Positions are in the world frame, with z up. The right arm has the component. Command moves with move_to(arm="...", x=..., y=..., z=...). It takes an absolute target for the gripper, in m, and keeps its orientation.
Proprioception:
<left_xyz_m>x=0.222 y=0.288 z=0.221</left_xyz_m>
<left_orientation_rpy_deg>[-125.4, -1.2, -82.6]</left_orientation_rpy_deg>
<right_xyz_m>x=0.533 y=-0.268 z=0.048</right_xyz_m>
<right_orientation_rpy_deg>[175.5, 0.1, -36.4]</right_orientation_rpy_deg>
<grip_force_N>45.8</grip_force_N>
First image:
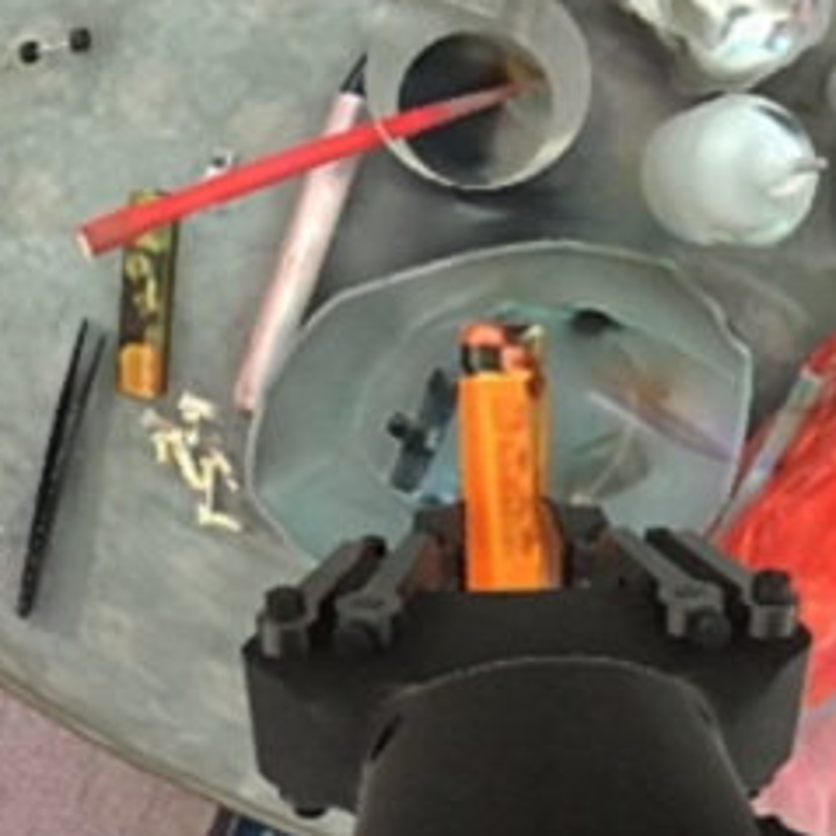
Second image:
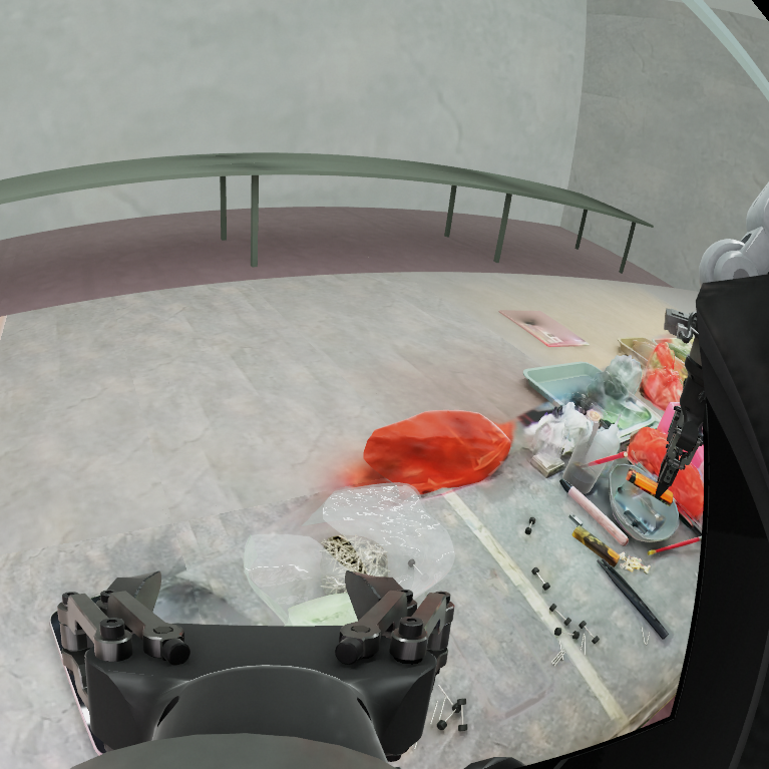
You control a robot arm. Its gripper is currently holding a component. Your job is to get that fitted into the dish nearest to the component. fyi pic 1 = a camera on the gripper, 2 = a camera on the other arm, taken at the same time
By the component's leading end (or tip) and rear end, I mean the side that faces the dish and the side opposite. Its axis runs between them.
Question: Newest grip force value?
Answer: 45.8 N
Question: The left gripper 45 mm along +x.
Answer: move_to(arm="left", x=0.267, y=0.288, z=0.221)
